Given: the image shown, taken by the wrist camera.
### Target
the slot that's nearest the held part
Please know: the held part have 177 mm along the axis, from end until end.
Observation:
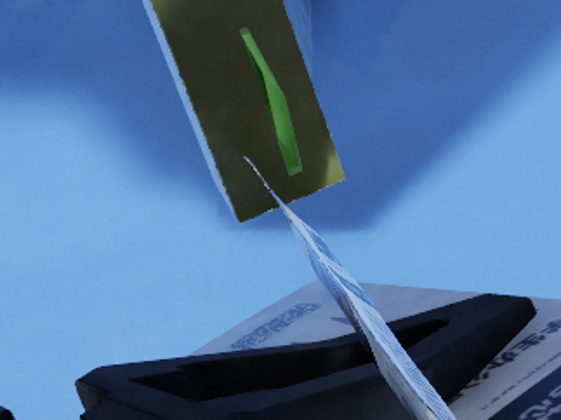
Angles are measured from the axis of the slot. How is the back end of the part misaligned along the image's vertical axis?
Tilted up
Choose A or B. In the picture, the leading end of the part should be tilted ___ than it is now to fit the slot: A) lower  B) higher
B
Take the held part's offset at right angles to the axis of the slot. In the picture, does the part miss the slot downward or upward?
It misses downward in the picture.
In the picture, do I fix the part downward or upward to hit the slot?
Fix it upward in the picture.
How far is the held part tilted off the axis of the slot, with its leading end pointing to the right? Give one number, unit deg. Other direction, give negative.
1
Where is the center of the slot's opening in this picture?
(274, 100)
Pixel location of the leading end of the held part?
(281, 206)
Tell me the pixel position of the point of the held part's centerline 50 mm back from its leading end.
(345, 294)
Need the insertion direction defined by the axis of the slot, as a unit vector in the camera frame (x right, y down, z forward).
[-0.26, -0.35, 0.90]
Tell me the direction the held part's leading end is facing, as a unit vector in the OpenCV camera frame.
[-0.24, -0.30, 0.92]
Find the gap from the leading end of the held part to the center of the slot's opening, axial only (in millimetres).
5.1 mm
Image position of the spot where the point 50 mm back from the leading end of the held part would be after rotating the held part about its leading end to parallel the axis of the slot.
(351, 310)
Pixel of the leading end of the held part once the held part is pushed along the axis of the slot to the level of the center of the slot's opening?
(275, 197)
